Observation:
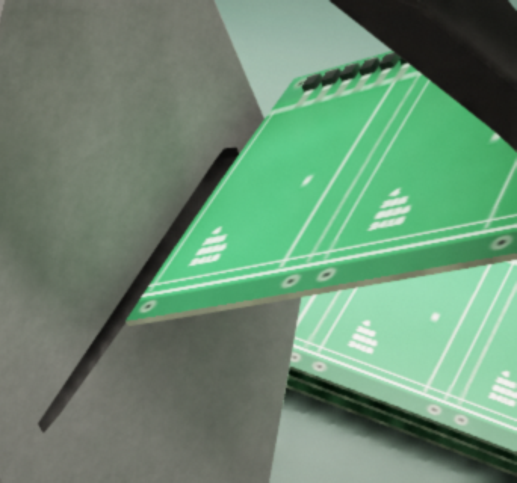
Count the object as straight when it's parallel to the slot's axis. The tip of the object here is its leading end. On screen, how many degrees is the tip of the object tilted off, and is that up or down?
7°, down
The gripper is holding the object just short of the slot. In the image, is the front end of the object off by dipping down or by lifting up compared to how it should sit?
down
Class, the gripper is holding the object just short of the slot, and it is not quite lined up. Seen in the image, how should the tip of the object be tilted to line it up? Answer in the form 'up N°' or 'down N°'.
up 7°
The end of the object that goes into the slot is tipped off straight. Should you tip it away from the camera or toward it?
toward
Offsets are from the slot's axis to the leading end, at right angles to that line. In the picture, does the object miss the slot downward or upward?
It misses upward in the picture.
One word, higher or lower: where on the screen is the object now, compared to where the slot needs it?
higher
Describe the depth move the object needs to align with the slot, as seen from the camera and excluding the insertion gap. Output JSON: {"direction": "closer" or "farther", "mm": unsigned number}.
{"direction": "closer", "mm": 16.4}
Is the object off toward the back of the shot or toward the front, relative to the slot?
Toward the back
